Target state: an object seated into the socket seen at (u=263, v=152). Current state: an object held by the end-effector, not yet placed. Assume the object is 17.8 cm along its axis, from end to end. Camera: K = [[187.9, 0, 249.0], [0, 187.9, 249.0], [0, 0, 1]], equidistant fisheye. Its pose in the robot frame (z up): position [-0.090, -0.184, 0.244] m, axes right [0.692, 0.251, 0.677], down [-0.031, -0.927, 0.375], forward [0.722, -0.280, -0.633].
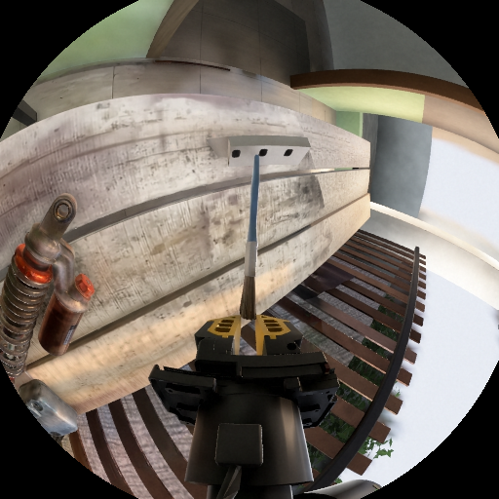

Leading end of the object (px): (256, 154)
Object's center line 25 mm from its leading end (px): (255, 173)
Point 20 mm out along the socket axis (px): (266, 165)
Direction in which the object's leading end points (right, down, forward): [0.06, -0.99, 0.10]
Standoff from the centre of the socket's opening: 10.0 mm
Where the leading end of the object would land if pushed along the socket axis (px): (255, 148)
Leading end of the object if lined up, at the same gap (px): (264, 159)
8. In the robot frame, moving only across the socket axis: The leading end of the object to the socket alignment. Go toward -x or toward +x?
+x
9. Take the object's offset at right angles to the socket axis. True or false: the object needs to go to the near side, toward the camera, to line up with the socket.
False
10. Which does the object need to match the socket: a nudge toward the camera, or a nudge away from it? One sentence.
It needs a nudge away from the camera.
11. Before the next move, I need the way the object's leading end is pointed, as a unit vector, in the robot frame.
[0.14, 0.91, -0.39]
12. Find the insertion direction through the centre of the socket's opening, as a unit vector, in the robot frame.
[0.00, 0.84, -0.54]
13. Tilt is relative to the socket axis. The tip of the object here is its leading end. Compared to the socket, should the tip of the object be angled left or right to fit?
Left.
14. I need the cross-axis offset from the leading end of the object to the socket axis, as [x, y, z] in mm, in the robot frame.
[14.9, -0.5, -0.7]
